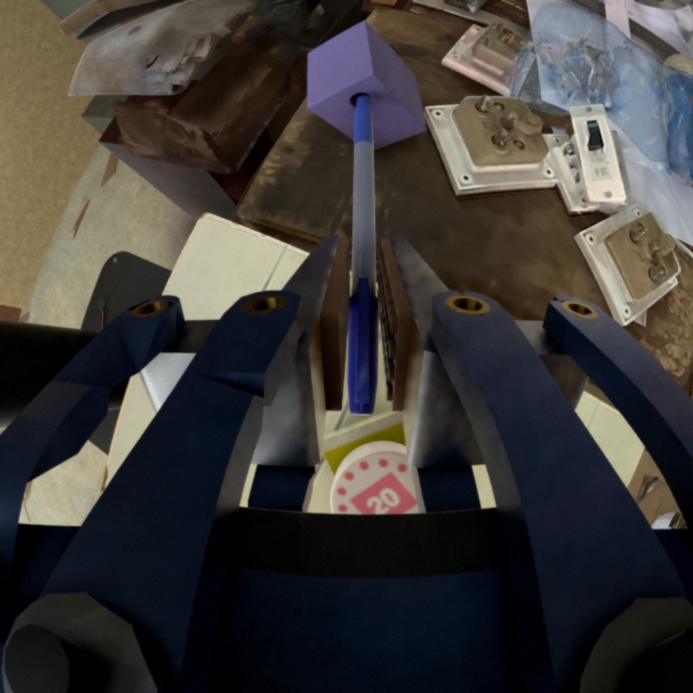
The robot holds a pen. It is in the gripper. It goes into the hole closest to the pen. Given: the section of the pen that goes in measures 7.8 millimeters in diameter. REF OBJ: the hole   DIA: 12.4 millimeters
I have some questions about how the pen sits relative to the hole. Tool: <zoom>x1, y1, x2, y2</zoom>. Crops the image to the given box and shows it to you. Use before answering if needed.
<zoom>320, 60, 420, 160</zoom>
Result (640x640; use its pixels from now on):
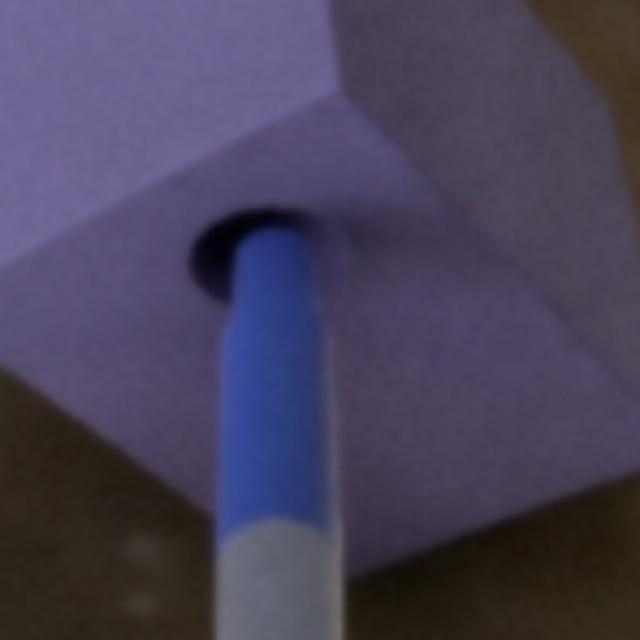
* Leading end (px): (275, 251)
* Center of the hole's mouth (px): (269, 259)
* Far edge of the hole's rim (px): (274, 310)
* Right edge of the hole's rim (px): (351, 253)
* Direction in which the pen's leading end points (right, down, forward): [0.02, -0.97, 0.24]
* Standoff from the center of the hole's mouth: 3.2 mm
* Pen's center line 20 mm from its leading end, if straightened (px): (295, 445)
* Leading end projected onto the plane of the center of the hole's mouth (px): (272, 222)
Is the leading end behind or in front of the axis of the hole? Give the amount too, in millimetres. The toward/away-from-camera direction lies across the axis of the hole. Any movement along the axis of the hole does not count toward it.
4.3 mm in front
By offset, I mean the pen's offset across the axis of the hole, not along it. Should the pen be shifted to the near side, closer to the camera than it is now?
No
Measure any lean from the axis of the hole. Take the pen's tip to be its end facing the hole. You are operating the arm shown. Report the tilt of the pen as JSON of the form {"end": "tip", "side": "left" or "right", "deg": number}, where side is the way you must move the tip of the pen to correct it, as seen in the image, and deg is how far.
{"end": "tip", "side": "left", "deg": 3}
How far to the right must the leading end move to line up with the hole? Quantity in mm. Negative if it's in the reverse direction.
-0.5
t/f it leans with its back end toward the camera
true
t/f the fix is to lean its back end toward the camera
false
